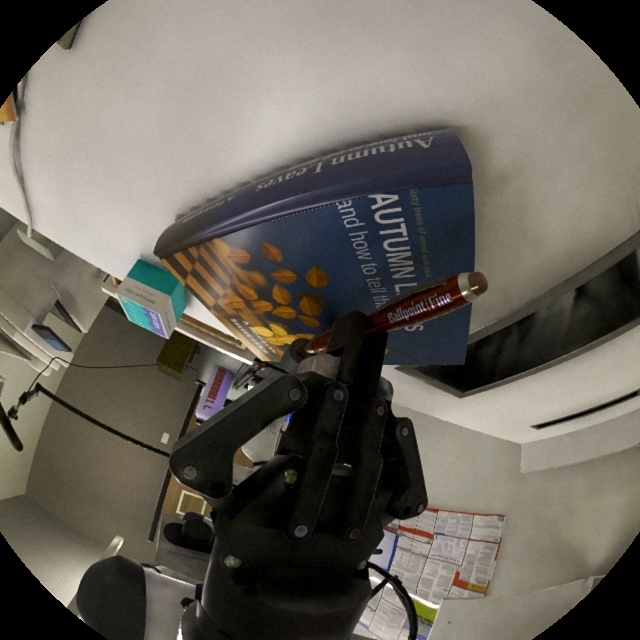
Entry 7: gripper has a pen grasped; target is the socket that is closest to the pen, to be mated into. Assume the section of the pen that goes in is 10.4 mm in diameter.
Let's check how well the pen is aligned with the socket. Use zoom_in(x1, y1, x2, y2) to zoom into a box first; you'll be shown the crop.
zoom_in(250, 310, 350, 410)
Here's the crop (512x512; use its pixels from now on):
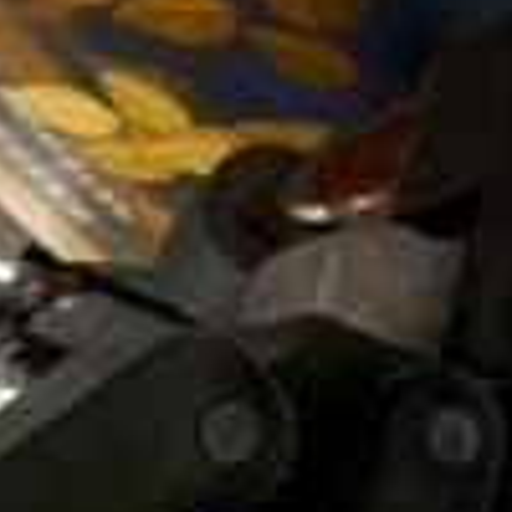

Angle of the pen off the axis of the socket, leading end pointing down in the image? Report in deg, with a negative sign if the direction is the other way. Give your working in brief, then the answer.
Leading end at [293, 201]
20 mm back along its center line: [361, 176]
If it were straight, that would be at [345, 147]
The difference has a component of 24.6 px down in the image
At about 7.09 px/mm, that's 24.6 / 7.09 = 3.5 mm
Its back end leans asin(3.5 / 20) = 10° that way, so its leading end points up in the image
Final answer: -10

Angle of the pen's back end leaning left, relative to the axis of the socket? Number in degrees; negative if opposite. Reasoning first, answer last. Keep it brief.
Leading end at [293, 201]
20 mm back along its center line: [361, 176]
If it were straight, that would be at [345, 147]
The difference has a component of 17.4 px right
At about 7.3 px/mm, that's 17.4 / 7.3 = 2.4 mm
Its back end leans asin(2.4 / 20) = 7° that way, so its leading end points left
Final answer: -7

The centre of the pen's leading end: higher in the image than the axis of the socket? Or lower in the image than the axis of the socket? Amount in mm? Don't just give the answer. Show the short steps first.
Leading end at [293, 201], socket at [276, 212]
Gap along the axis ≈ 2.1 mm
Pushed straight in, it lands at [288, 207]
Its miss has a component of 6.9 px up in the image
Scale that way ≈ 6.51 px/mm
Offset = 6.9 / 6.51 = 1.1 mm
Final answer: 1.1 mm higher

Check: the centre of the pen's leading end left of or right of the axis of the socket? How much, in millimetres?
1.8 mm right

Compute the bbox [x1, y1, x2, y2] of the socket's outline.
[236, 173, 315, 251]

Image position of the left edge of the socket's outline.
[236, 206]

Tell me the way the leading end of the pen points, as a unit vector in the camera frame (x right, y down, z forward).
[-0.48, 0.26, 0.84]
